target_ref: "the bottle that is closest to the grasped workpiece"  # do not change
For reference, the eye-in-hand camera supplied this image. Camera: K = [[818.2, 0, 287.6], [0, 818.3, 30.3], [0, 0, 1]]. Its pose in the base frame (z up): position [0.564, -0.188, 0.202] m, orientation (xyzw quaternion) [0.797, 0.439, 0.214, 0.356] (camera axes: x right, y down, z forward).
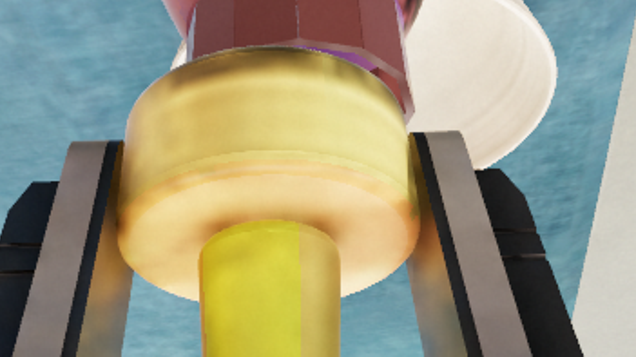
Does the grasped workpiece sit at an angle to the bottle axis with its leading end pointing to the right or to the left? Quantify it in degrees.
0°
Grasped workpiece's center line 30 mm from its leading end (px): (270, 328)
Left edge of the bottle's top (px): (182, 118)

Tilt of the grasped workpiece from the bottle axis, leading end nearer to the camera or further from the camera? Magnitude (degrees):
Further, 1°
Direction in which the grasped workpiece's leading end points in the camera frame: [-0.04, -0.74, 0.67]

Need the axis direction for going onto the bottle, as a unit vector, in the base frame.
[0.00, 0.00, -1.00]

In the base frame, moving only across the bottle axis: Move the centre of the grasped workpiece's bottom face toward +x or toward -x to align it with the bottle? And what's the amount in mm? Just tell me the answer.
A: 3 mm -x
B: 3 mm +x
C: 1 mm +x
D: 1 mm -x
B
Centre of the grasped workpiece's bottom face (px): (266, 129)

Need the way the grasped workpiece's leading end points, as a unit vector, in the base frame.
[0.01, -0.01, -1.00]
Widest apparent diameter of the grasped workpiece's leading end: 275 px
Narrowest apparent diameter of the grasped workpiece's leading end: 159 px
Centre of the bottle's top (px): (298, 114)

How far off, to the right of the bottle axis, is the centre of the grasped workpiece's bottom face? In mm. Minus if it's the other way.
-5
